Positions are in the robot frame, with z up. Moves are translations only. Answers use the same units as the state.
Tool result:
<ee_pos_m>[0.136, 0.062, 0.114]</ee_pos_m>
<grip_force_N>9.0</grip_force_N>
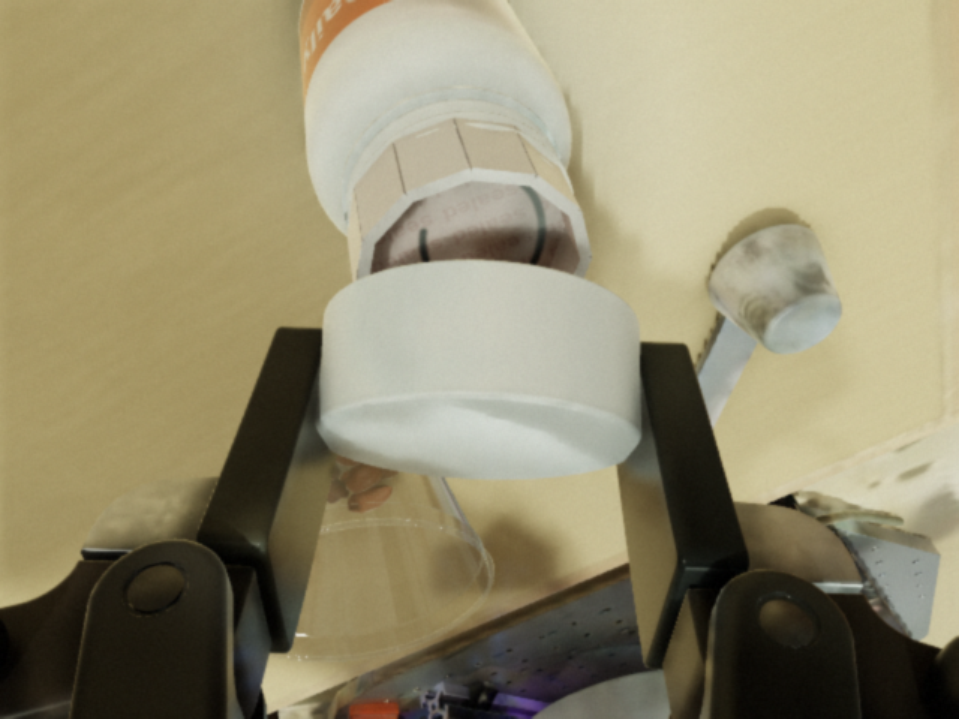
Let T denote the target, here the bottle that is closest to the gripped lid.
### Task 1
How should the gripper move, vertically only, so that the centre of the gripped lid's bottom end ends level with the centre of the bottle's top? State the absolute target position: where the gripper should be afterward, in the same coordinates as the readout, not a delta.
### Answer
[0.136, 0.062, 0.099]
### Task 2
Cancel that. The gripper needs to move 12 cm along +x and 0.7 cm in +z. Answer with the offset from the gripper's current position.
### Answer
[0.120, 0.000, 0.007]
